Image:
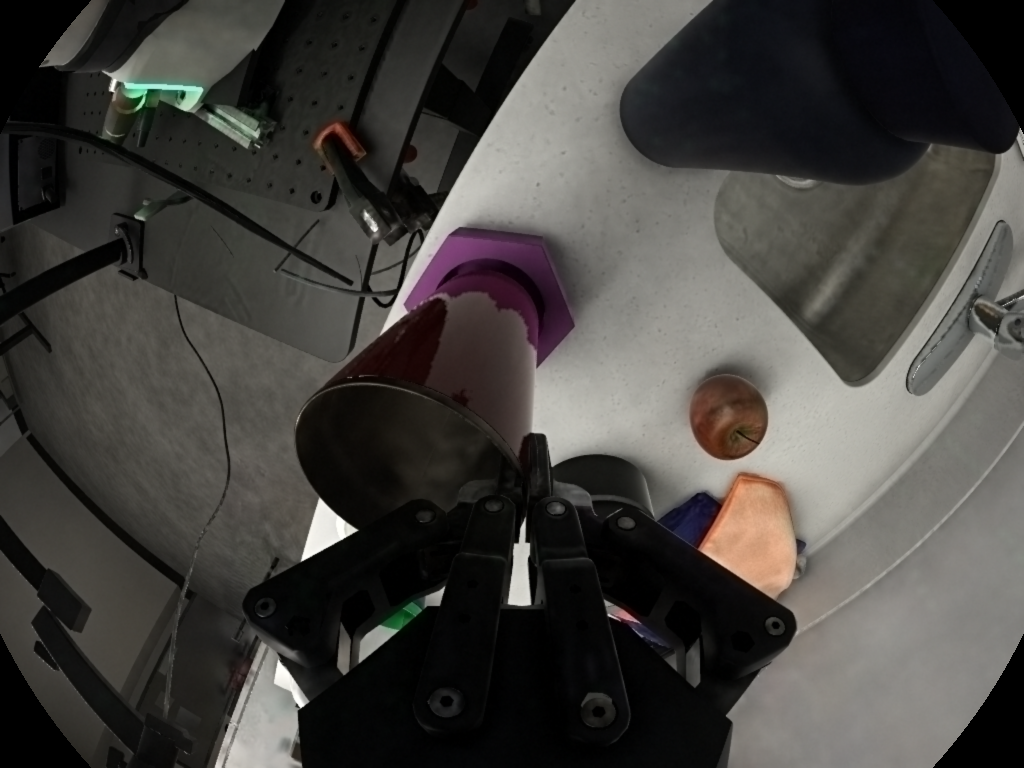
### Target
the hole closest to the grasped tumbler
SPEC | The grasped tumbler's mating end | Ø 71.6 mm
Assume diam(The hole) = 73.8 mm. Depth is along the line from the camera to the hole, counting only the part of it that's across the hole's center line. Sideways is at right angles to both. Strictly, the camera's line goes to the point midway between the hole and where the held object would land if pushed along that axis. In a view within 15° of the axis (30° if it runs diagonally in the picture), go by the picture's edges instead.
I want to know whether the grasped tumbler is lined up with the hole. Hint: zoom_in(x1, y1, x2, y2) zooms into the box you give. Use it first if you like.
zoom_in(270, 130, 690, 550)
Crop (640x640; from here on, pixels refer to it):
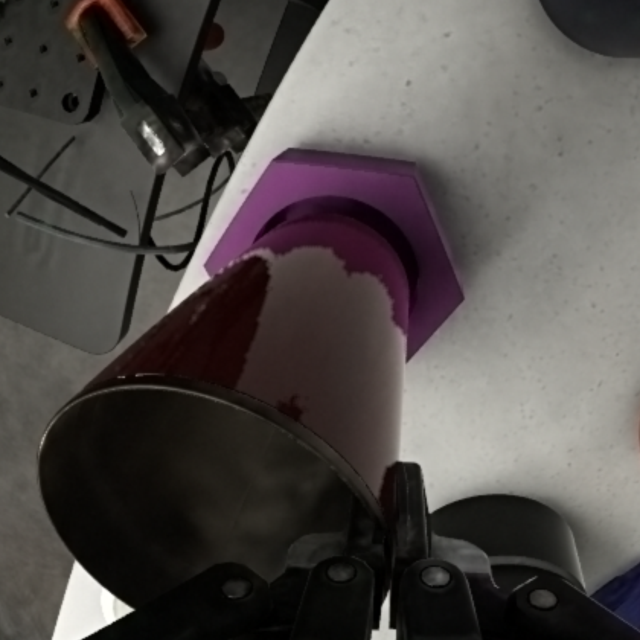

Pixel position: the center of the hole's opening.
(331, 281)

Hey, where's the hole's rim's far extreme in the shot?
(303, 352)

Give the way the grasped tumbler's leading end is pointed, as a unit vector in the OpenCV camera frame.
[0.15, -0.54, 0.83]

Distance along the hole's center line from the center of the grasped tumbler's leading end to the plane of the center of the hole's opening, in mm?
4.1 mm

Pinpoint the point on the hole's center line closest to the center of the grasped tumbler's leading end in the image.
(329, 284)

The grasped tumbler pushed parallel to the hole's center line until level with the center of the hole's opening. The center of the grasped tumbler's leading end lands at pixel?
(328, 287)

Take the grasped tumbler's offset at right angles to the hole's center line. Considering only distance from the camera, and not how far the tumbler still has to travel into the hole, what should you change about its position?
Move it closer to the camera

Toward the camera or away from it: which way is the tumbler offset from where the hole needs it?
Away

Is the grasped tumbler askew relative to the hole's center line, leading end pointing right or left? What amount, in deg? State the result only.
3 deg right

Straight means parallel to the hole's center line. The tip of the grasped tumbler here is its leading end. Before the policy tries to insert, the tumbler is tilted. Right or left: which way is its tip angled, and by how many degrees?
Right, 3 degrees

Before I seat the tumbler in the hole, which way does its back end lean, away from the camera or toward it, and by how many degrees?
Away from the camera, by 3 degrees.

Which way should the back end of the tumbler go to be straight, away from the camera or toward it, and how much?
Toward the camera, 3 degrees.
